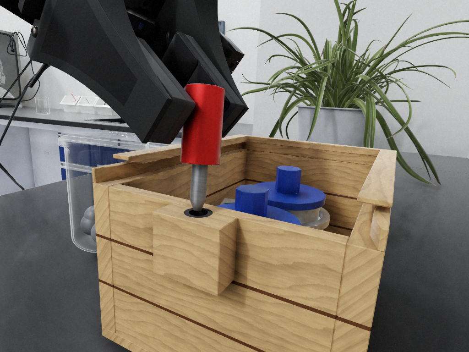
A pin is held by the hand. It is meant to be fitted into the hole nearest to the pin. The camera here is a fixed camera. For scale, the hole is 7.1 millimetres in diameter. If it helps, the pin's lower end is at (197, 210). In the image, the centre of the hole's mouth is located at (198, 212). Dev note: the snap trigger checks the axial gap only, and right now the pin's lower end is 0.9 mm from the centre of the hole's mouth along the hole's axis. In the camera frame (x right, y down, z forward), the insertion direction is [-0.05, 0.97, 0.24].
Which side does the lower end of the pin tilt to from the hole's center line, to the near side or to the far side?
near side
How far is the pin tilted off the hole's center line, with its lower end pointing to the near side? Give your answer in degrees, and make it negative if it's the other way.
8
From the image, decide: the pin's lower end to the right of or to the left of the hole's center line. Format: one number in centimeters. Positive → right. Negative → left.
-0.05
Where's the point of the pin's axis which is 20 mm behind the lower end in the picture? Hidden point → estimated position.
(200, 158)
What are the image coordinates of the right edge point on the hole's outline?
(207, 212)
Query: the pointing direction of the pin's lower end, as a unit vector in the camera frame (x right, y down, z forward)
[-0.07, 0.99, 0.09]
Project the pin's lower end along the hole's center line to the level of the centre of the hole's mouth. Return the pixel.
(197, 212)
